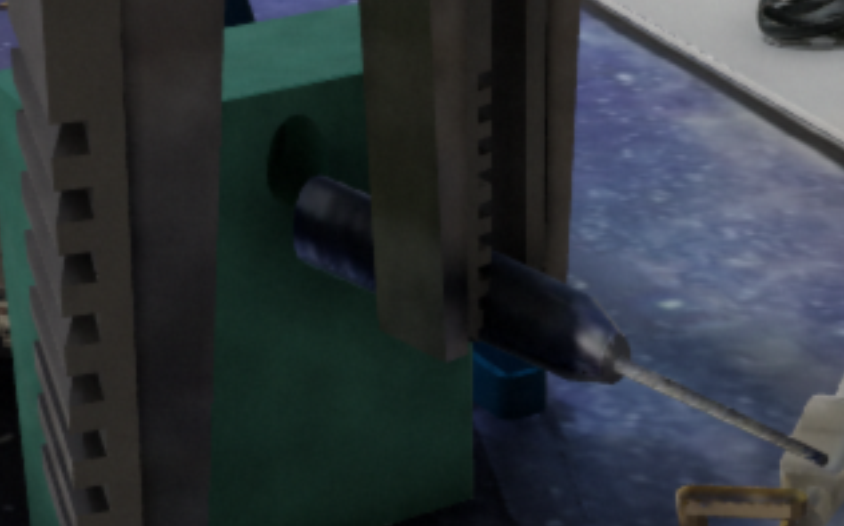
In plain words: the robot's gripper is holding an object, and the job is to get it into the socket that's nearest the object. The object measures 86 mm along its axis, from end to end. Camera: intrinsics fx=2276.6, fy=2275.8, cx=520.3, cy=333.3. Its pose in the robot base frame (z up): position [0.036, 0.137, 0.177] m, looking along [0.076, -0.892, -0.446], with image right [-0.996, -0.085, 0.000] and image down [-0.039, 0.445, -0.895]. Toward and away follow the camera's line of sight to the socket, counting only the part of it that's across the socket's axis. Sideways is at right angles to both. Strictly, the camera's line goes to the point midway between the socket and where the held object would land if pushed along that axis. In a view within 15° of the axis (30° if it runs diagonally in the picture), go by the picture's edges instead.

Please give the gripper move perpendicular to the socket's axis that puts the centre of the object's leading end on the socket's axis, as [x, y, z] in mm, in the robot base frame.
[-1.4, -1.1, 5.0]
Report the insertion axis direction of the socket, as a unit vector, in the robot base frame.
[0.61, -0.79, 0.00]
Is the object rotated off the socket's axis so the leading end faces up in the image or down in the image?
down
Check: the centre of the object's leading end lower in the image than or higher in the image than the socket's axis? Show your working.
Leading end at (314, 218), socket at (297, 160)
Gap along the axis ≈ 7.8 mm
Pushed straight in, it lands at (287, 198)
Its miss has a component of 36.9 px down in the image
Scale that way ≈ 7.53 px/mm
Offset = 36.9 / 7.53 = 4.9 mm
Answer: lower
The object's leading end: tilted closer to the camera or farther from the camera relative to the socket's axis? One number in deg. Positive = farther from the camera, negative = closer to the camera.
-8
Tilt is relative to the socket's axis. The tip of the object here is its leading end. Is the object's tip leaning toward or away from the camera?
It's leaning toward the camera.
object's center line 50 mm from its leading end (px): (588, 341)
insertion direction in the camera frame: [-0.54, -0.38, 0.75]
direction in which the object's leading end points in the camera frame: [-0.70, -0.32, 0.64]
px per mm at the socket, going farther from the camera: 6.3
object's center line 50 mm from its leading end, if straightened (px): (520, 366)
